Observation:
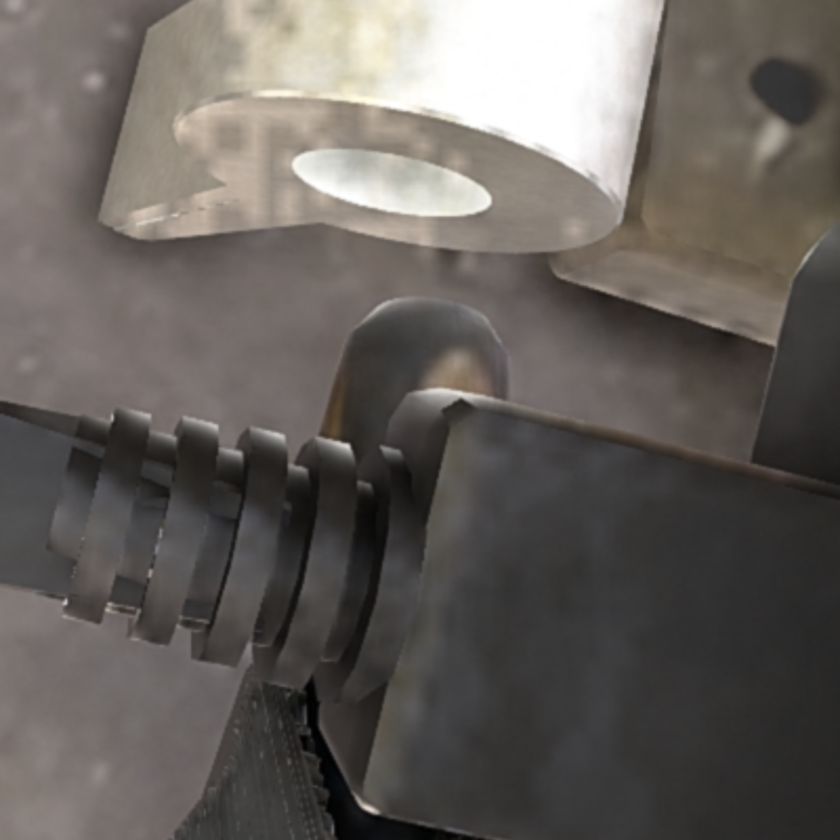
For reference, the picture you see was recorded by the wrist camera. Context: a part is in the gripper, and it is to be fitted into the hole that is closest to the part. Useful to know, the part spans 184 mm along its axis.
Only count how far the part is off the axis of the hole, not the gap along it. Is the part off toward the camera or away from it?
away

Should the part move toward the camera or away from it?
toward

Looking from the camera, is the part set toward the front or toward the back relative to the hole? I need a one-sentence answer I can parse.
It is set toward the back.

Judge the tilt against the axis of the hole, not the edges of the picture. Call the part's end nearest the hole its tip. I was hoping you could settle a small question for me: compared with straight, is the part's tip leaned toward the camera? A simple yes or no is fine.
No

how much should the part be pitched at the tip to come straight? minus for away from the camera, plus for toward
+14°

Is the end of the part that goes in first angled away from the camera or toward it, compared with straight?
away

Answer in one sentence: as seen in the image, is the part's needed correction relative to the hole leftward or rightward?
Its needed correction is leftward.

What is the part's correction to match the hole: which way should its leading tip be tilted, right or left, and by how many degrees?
Right, 2 degrees

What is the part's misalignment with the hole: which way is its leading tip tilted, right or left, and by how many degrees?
Left, 2 degrees

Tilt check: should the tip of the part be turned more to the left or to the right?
right
